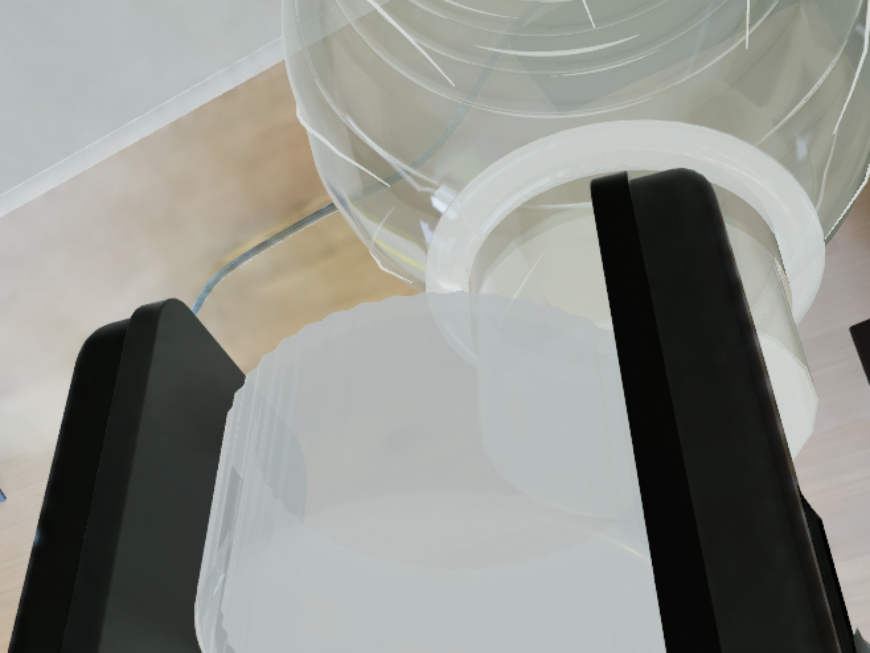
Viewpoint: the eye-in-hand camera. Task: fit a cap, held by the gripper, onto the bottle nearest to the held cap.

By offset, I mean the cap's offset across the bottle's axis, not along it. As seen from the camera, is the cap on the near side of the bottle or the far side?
near
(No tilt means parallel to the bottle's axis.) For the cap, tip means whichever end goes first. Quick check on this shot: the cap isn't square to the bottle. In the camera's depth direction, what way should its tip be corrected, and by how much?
Toward the camera, 2°
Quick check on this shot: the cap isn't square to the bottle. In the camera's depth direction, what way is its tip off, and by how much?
Away from the camera, 2°
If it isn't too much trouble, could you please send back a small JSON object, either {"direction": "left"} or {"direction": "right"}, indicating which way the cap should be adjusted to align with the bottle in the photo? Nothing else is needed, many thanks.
{"direction": "right"}
